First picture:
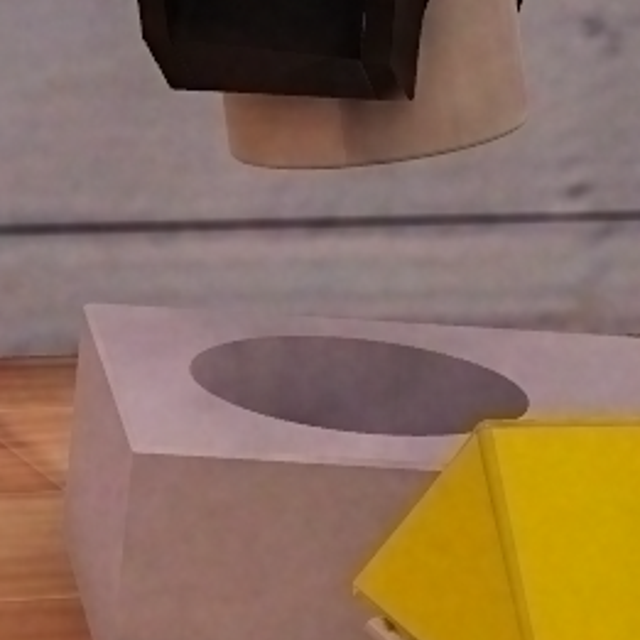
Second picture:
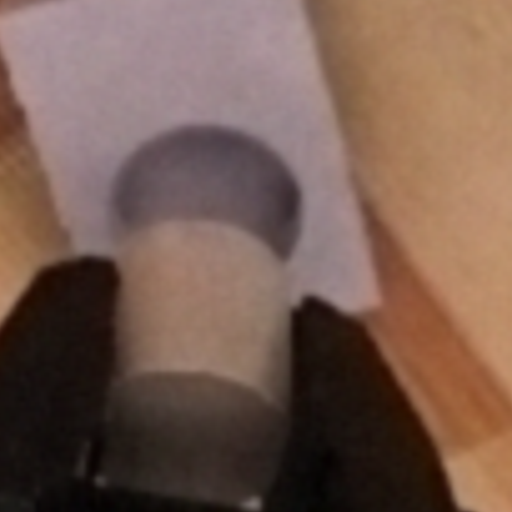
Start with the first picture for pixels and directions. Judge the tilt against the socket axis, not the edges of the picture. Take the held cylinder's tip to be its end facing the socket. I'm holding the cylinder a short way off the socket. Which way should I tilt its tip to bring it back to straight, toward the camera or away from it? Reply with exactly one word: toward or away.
away
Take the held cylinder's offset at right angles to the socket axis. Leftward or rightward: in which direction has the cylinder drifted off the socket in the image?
Leftward
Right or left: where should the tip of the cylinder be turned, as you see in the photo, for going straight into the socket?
left
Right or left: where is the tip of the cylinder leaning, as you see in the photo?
right
